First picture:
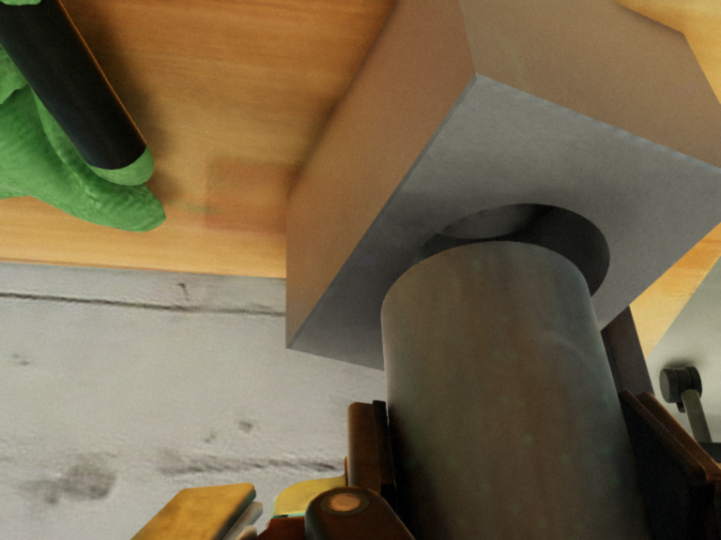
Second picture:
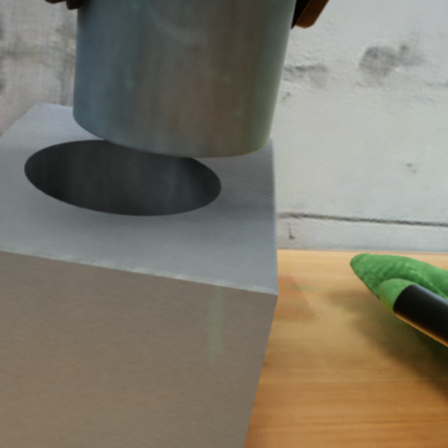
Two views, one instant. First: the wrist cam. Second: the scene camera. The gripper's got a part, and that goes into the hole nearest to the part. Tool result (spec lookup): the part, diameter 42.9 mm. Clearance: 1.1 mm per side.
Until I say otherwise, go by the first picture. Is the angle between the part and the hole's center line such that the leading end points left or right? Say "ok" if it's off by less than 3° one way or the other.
ok
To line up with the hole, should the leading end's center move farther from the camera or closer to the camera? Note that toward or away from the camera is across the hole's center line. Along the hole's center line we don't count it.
Farther
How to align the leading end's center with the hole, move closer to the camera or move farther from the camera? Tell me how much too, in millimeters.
Farther, 7.3 mm
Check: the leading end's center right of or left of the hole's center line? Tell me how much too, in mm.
Left, 6.5 mm
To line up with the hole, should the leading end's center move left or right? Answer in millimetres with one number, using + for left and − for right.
-6.5
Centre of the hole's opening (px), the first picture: [507, 275]
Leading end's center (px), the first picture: [483, 309]
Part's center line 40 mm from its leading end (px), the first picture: [514, 487]
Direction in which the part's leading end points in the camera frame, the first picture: [-0.04, -0.77, 0.64]
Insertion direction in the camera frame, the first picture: [-0.05, -0.75, 0.66]
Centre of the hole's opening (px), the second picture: [124, 173]
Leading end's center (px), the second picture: [172, 124]
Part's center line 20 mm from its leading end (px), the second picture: [183, 28]
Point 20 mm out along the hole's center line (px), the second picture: [132, 86]
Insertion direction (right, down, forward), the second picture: [-0.13, 0.84, 0.52]
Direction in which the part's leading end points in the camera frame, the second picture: [-0.13, 0.85, 0.50]
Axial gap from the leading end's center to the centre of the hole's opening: 13.5 mm
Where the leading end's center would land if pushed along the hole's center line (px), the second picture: [165, 182]
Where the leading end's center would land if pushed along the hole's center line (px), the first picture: [474, 260]
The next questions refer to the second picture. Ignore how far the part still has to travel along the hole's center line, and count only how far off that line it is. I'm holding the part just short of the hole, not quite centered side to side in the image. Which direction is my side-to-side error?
Rightward.
